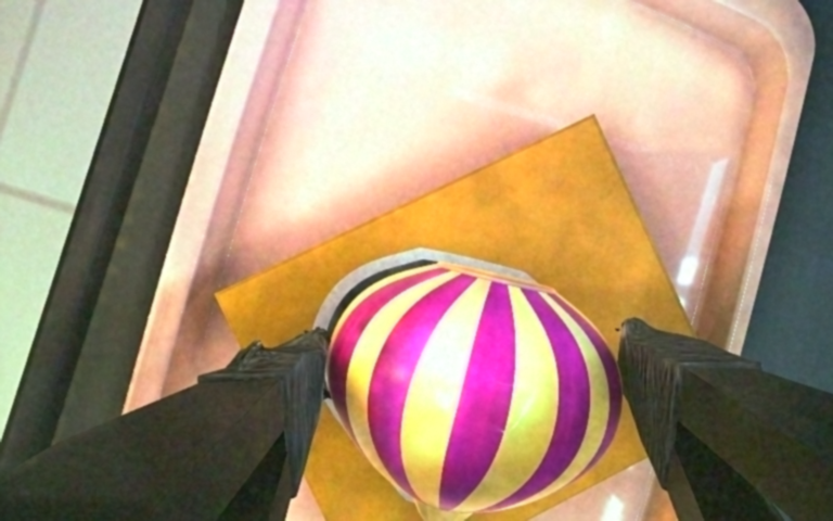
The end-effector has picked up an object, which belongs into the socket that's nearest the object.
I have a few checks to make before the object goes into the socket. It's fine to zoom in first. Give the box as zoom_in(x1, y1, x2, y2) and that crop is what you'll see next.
zoom_in(240, 71, 690, 521)
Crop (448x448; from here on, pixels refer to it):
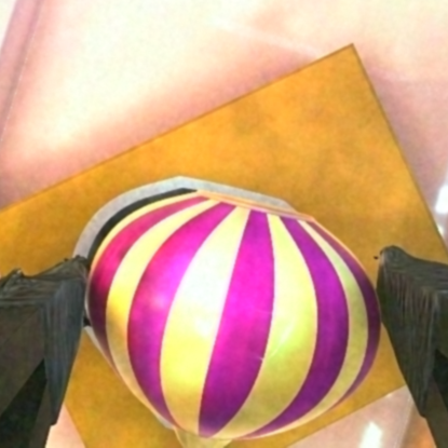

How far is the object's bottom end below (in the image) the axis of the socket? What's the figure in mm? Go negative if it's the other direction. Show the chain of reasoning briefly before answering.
Leading end at (229, 309), socket at (209, 292)
Gap along the axis ≈ 25.5 mm
Pushed straight in, it lands at (210, 291)
Its miss has a component of 1.4 px up in the image
Scale that way ≈ 4.35 px/mm
Offset = 1.4 / 4.35 = 0.3 mm
So: -0.3

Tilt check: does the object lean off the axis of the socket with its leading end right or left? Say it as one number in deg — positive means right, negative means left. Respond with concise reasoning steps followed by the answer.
Leading end at (229, 309)
30 mm back along its center line: (241, 347)
If it were straight, that would be at (262, 339)
The difference has a component of 21.3 px left
At about 6.21 px/mm, that's 21.3 / 6.21 = 3.4 mm
Its rear end leans asin(3.4 / 30) = 7° that way, so its leading end points right
So: +7

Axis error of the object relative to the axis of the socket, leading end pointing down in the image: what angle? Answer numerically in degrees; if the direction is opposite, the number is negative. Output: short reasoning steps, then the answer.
Leading end at (229, 309)
30 mm back along its center line: (241, 347)
If it were straight, that would be at (262, 339)
The difference has a component of 8.3 px down in the image
At about 6.3 px/mm, that's 8.3 / 6.3 = 1.3 mm
Its rear end leans asin(1.3 / 30) = 2° that way, so its leading end points up in the image
So: -2

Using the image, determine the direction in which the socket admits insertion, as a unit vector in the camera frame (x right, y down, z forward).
[-0.10, -0.01, 0.99]

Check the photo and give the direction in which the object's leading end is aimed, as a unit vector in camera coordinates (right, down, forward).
[0.01, -0.05, 1.00]

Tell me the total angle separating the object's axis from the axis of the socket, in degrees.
7
